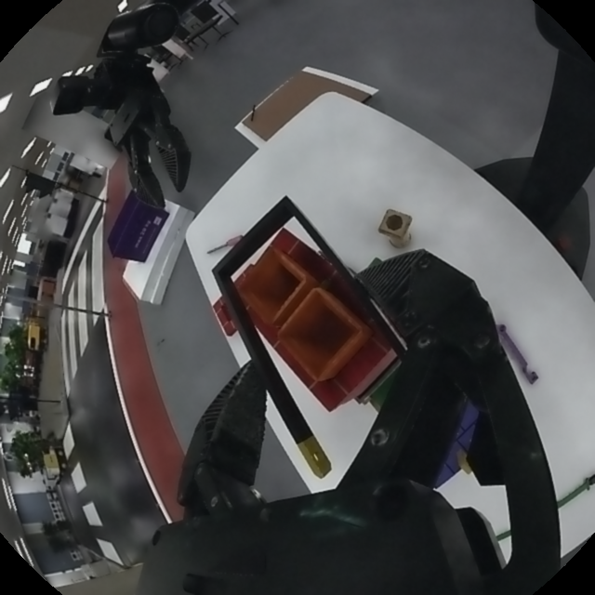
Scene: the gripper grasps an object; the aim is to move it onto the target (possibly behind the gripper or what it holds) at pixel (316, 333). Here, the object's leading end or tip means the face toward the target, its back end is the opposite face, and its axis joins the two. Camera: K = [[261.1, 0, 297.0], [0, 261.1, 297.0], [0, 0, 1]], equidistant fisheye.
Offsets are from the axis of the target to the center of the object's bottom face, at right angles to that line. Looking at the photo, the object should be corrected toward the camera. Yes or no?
Yes
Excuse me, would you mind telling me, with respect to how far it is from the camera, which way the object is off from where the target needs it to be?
Too far from the camera
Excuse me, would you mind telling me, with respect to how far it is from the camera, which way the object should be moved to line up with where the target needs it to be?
Nearer the camera
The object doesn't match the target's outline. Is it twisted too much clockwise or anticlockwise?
clockwise
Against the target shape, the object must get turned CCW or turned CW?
CCW
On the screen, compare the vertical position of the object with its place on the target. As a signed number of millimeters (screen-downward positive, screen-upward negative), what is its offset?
-2.5 mm
